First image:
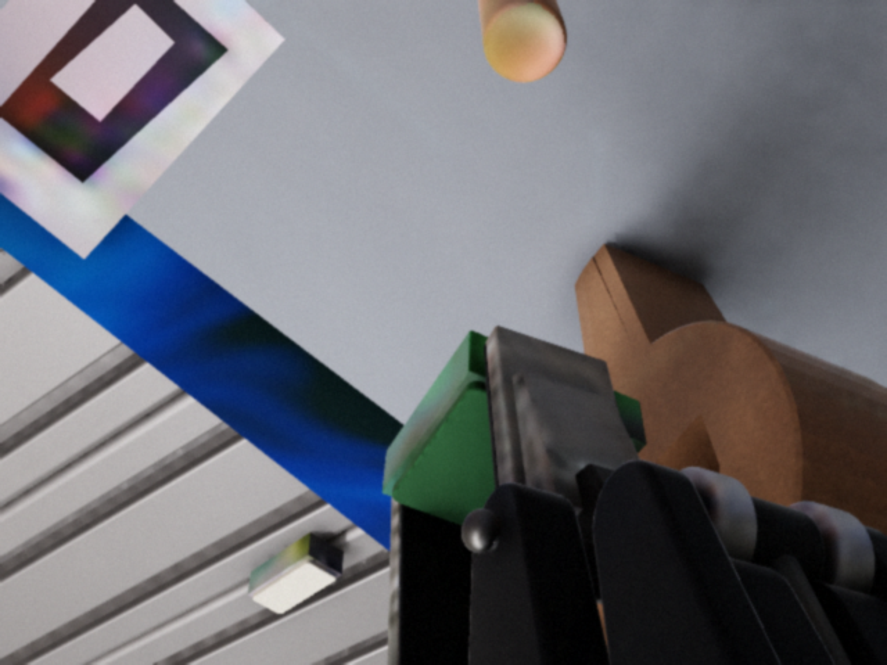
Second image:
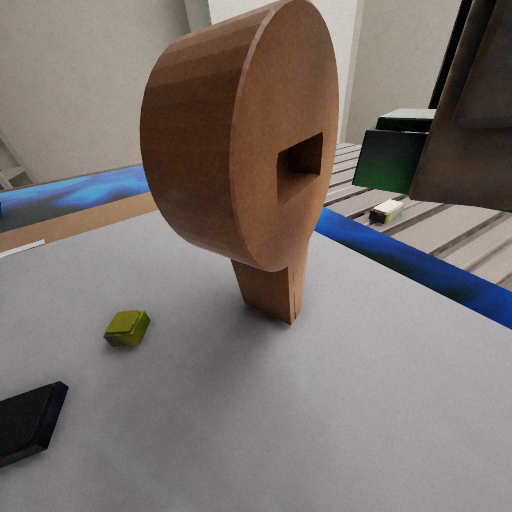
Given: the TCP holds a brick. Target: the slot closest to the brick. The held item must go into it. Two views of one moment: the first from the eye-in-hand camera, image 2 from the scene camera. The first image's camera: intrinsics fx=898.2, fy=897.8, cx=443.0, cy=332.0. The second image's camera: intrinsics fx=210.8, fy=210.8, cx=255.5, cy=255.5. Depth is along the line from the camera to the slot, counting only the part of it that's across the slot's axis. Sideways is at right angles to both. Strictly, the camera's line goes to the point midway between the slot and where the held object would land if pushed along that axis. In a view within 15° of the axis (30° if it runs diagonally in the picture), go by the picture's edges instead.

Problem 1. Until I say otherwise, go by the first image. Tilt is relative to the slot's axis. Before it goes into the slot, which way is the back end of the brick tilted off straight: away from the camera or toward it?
The back end is tilted 2.4° away from the camera.
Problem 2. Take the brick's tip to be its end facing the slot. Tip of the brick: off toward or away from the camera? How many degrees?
Toward, 2.4°
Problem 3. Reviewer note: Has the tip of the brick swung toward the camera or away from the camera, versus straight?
The tip has swung 2.4° toward the camera.
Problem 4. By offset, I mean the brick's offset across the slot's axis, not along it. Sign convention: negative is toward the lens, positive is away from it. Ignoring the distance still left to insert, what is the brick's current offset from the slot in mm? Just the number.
-12.2
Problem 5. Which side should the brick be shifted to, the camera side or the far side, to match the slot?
The far side, 12.2 mm.
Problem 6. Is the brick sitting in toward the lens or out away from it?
in
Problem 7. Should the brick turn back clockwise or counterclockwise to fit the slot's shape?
counterclockwise
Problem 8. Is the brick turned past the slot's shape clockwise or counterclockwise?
clockwise
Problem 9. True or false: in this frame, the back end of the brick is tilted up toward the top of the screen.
True
